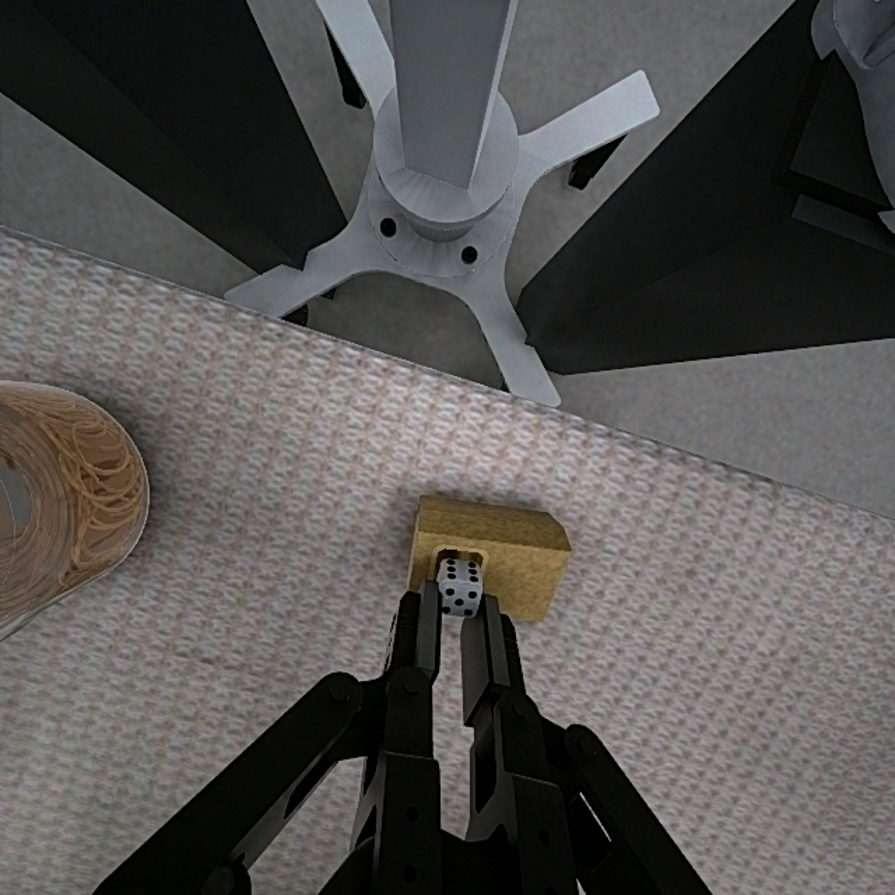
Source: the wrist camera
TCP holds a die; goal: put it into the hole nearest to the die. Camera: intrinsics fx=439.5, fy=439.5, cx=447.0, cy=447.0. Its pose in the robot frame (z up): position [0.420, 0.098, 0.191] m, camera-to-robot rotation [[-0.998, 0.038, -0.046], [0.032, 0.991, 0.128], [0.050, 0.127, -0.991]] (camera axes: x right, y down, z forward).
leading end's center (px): [457, 573]
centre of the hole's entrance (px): [457, 567]
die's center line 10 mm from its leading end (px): [458, 592]
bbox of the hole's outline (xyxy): [431, 547, 484, 586]
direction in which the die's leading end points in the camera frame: [-0.02, -0.38, 0.93]
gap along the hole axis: 3.1 mm
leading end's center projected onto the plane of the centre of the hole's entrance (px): [457, 567]
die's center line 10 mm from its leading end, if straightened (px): [458, 594]
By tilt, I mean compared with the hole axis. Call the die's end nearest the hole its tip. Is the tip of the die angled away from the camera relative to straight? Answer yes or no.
yes
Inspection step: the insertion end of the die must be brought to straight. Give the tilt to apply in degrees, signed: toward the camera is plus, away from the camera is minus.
8°
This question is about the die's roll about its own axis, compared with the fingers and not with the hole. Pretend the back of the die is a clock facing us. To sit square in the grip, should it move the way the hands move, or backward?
It should move the way the hands move, 9°.
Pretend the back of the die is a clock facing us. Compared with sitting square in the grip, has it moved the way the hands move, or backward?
It has moved backward, 9°.
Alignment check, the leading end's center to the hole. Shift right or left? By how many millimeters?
0.2 mm right
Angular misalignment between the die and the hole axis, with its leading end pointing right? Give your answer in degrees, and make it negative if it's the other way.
-1
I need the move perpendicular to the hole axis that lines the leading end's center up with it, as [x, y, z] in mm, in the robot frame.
[-0.2, -0.1, 0.1]
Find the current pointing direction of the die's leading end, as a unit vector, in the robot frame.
[-0.04, -0.26, -0.97]
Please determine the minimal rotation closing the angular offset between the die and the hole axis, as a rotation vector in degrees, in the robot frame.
[-8, 1, 0]
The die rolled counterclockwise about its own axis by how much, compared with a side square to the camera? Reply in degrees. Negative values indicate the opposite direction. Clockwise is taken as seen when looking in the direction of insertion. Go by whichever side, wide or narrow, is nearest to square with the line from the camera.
-13
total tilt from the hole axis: 8 degrees
